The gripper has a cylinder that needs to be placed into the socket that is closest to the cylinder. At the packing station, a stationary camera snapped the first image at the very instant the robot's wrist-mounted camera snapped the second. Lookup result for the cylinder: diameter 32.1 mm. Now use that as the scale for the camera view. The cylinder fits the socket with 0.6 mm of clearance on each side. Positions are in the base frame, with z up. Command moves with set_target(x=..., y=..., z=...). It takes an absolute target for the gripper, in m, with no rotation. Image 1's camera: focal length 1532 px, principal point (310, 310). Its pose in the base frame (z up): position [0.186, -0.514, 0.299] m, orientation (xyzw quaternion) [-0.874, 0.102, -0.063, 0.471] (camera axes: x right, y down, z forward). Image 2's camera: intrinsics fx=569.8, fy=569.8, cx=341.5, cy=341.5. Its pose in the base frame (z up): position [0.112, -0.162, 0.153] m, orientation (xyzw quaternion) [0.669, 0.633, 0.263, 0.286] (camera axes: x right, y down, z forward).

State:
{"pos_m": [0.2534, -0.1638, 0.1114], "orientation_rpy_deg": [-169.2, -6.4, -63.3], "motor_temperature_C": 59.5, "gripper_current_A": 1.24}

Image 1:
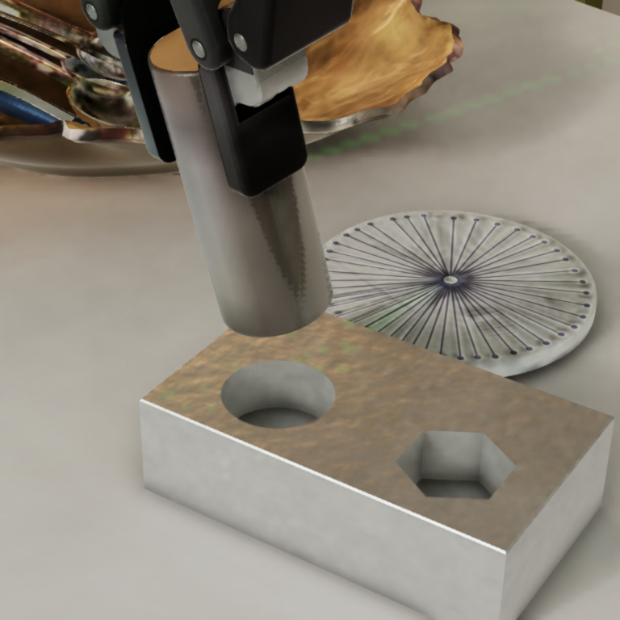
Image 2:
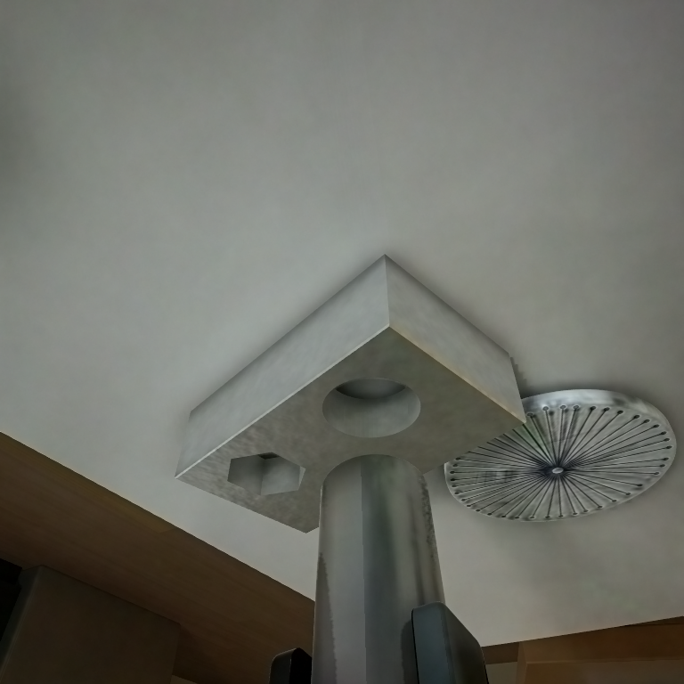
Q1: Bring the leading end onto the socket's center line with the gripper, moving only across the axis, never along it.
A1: set_target(x=0.2537, y=-0.1639, z=0.1114)
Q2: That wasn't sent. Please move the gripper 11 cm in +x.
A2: set_target(x=0.3634, y=-0.1638, z=0.1114)
